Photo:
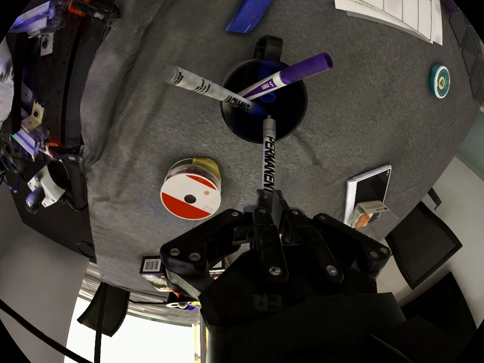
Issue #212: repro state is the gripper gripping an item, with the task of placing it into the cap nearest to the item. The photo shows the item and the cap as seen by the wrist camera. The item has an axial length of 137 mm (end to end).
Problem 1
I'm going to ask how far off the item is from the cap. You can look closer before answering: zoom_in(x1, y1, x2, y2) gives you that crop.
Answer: zoom_in(190, 60, 290, 160)
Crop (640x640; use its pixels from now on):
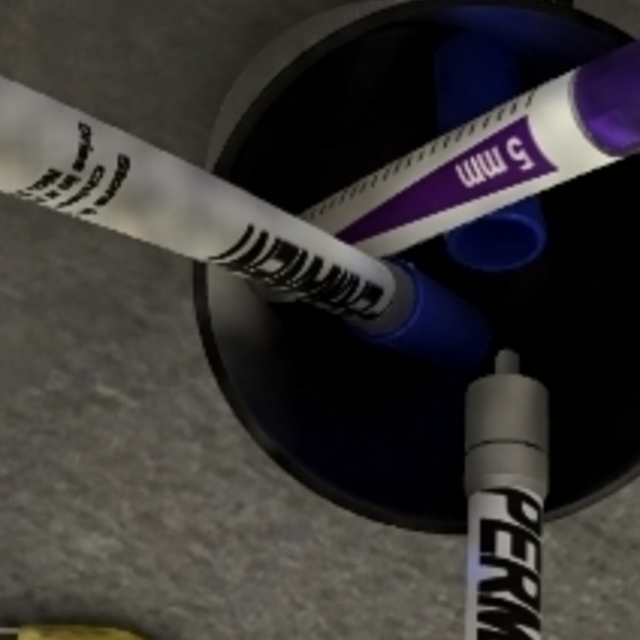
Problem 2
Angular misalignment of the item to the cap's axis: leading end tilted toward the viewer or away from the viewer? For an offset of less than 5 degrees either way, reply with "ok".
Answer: ok
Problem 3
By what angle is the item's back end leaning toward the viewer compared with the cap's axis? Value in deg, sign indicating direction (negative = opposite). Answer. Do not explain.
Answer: -2
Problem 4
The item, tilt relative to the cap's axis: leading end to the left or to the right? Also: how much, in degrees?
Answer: right, 5 degrees
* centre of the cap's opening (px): (496,243)
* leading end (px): (507,351)
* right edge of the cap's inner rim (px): (539,239)
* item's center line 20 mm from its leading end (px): (506,462)
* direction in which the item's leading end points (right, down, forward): [0.06, -0.98, 0.17]
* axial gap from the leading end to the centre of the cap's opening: 22.1 mm
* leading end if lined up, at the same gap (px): (507,351)
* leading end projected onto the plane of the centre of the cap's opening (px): (496,242)
